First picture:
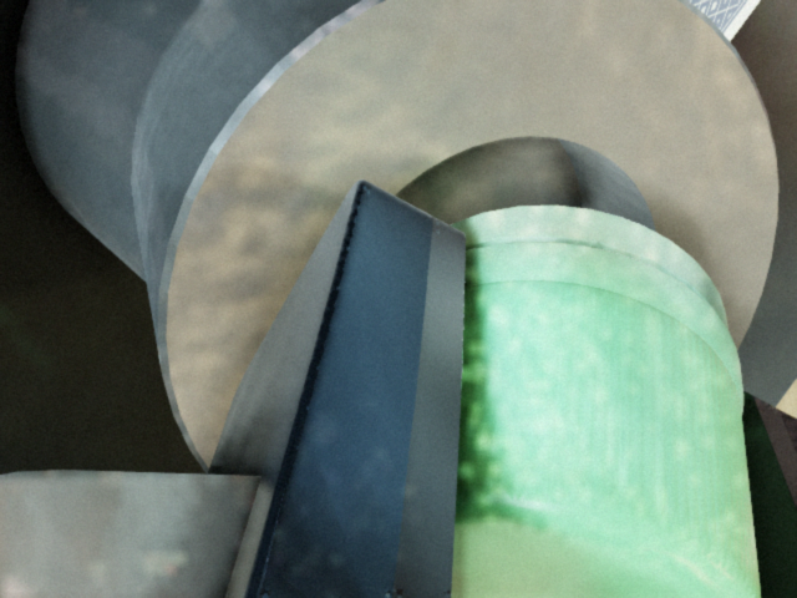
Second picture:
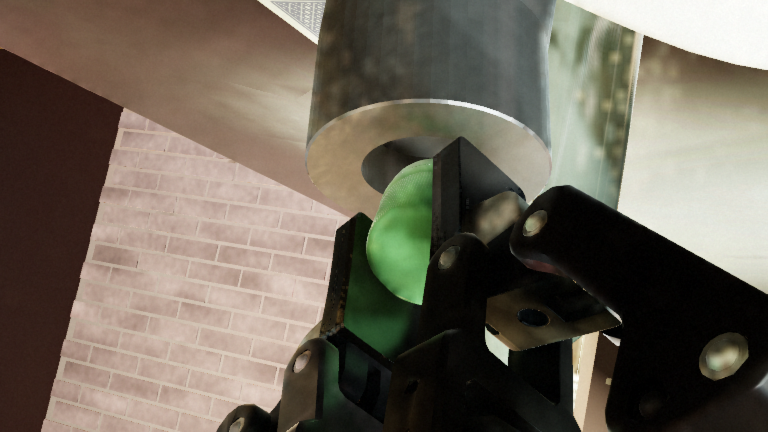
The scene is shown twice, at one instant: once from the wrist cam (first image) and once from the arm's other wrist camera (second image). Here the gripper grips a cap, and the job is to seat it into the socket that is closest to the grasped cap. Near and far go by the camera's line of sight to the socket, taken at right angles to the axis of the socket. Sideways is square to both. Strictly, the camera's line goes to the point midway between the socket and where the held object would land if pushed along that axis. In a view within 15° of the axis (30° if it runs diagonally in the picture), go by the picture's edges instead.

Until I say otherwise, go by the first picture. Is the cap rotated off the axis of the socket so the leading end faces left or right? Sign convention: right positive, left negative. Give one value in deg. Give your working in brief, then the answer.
Leading end at (548, 334)
20 mm back along its center line: (527, 584)
If it were straight, that would be at (722, 509)
The difference has a component of 195.7 px left
At about 17.56 px/mm, that's 195.7 / 17.56 = 11.1 mm
Its tail end leans asin(11.1 / 20) = 34° that way, so its leading end points right
Answer: 34
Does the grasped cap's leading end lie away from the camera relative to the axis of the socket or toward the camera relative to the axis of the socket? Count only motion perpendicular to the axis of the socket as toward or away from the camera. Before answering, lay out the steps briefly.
The first picture: leading end at (548, 334), socket at (503, 311)
The second picture: leading end at (439, 207), socket at (427, 172)
Let g be the gap along the axis, d the offset away from the first picture's camera, and s the offset to the right in the first picture
s ≈ 1.4 mm
In the first picture it looks 3.5 mm out along the axis: 0.63 g + 0.78 d - 0.01 s = 3.5
In the second picture it looks 3.2 mm across the axis (right is positive): -0.91 d + 0.41 s = 3.2
Solving: g = 9.2 mm, d = -2.9 mm
Answer: toward
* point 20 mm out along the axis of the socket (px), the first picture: (633, 451)
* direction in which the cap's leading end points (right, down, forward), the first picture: [0.19, -0.70, 0.69]
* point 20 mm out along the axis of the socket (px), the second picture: (424, 249)
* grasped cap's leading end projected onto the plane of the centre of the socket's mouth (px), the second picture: (440, 173)
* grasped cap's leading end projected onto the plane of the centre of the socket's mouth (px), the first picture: (497, 281)
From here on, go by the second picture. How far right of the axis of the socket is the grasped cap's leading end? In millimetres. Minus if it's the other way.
3.2
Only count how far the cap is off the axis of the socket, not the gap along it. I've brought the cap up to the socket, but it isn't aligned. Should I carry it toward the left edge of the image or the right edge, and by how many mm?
The left edge, 3.2 mm
